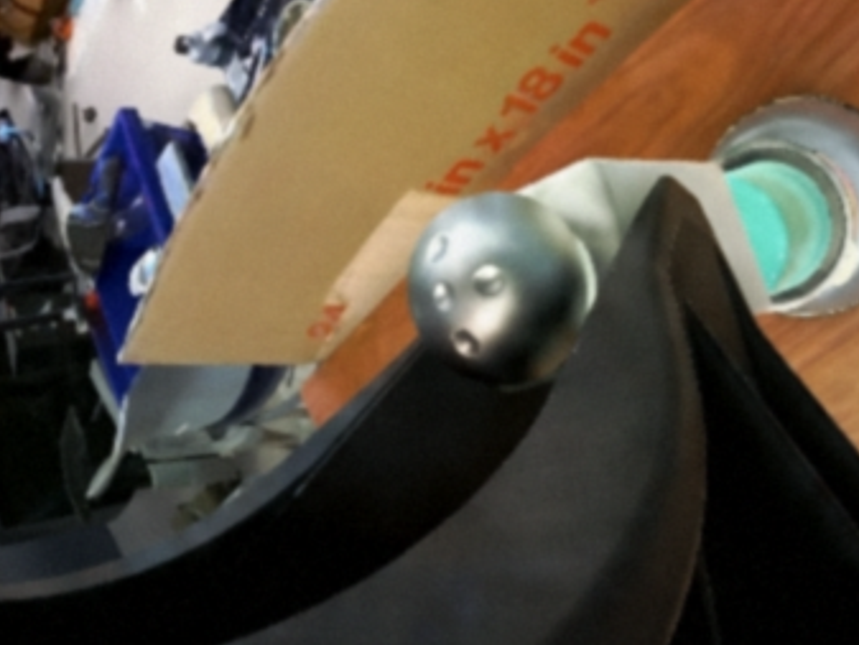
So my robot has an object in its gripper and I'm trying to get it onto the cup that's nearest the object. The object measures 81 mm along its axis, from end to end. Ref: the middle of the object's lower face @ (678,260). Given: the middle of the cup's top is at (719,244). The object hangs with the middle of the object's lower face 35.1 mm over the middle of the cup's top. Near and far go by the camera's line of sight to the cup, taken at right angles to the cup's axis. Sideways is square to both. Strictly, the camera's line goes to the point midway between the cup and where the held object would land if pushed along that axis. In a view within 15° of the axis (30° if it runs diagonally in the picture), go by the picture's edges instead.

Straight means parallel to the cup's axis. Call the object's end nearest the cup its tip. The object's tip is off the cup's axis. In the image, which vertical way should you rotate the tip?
Up

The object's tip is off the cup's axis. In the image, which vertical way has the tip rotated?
Down
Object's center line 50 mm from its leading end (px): (569,278)
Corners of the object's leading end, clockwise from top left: (590,216), (720,160), (775,308), (637,354)
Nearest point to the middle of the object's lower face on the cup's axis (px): (678,259)

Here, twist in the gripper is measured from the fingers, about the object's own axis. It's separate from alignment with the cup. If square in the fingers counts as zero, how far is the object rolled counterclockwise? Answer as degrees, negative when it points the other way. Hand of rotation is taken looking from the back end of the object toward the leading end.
-1
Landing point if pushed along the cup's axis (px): (719,245)
